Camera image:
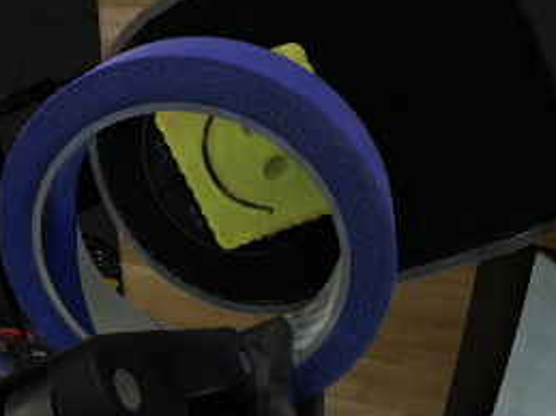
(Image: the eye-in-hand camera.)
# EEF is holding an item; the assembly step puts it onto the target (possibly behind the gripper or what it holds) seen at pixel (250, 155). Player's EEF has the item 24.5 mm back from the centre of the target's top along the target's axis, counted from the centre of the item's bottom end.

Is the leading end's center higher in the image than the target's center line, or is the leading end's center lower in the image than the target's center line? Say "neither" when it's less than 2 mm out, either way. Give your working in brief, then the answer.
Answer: Leading end at [204, 221], target at [250, 155]
Gap along the axis ≈ 24.5 mm
Pushed straight on, it lands at [240, 193]
Its miss has a component of 39.4 px toward the bottom of the picture
Scale that way ≈ 3.11 px/mm
Offset = 39.4 / 3.11 = 12.7 mm
Answer: lower
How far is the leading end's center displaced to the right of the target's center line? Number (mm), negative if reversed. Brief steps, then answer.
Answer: Leading end at [204, 221], target at [250, 155]
Gap along the axis ≈ 24.5 mm
Pushed straight on, it lands at [240, 193]
Its miss has a component of 9.1 px to the left
Scale that way ≈ 3.06 px/mm
Offset = 9.1 / 3.06 = 3.0 mm
Answer: -3.0
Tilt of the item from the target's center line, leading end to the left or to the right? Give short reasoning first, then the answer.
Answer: Leading end at [204, 221]
20 mm back along its center line: [187, 255]
If it were straight, that would be at [169, 248]
The difference has a component of 17.2 px to the right
At about 3.56 px/mm, that's 17.2 / 3.56 = 4.8 mm
Its tail end leans asin(4.8 / 20) = 14° that way, so its leading end points to the left
Answer: left
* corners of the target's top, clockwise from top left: [149, 113], [281, 42], [359, 205], [222, 254]
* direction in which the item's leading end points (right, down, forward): [0.20, -0.50, 0.84]
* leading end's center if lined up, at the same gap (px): [214, 179]
